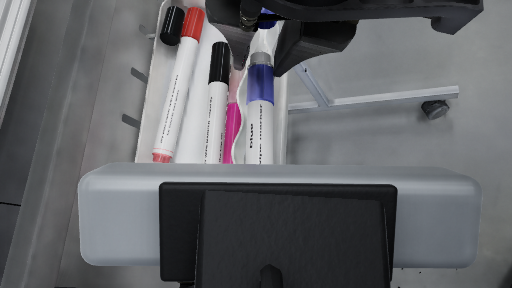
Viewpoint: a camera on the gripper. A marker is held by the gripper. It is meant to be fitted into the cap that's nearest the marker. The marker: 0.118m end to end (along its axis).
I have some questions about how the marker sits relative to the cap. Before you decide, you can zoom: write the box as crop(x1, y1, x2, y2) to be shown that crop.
crop(210, 0, 360, 150)
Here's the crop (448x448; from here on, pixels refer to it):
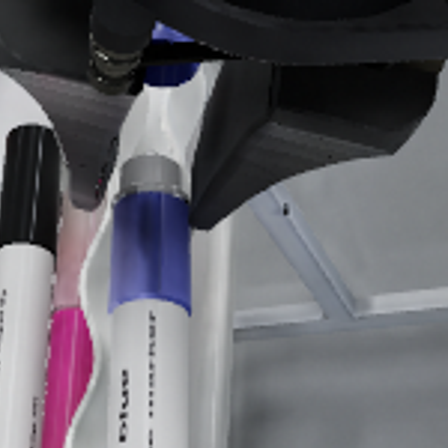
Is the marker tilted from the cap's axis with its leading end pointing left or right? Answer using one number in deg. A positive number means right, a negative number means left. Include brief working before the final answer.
Leading end at (151, 151)
50 mm back along its center line: (148, 365)
If it were straight, that would be at (127, 351)
The difference has a component of 21.9 px right
At about 4.97 px/mm, that's 21.9 / 4.97 = 4.4 mm
Its back end leans asin(4.4 / 50) = 5° that way, so its leading end points left
=> -5
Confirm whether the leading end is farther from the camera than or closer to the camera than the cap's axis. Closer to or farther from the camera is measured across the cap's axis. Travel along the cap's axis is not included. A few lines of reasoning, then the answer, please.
Leading end at (151, 151), cap at (160, 64)
Gap along the axis ≈ 22.0 mm
Pushed straight in, it lands at (160, 74)
Its miss has a component of 10.1 px farther from the camera
Scale that way ≈ 3.2 px/mm
Offset = 10.1 / 3.2 = 3.2 mm
=> Farther
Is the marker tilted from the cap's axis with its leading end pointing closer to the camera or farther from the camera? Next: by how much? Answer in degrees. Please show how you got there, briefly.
Leading end at (151, 151)
50 mm back along its center line: (148, 365)
If it were straight, that would be at (127, 351)
The difference has a component of 14.1 px farther from the camera
At about 2.38 px/mm, that's 14.1 / 2.38 = 5.9 mm
Its back end leans asin(5.9 / 50) = 7° that way, so its leading end points closer to the camera
=> 7° closer
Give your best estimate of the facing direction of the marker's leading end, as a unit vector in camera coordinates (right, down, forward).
[0.02, -0.95, 0.30]
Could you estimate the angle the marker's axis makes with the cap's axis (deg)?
9
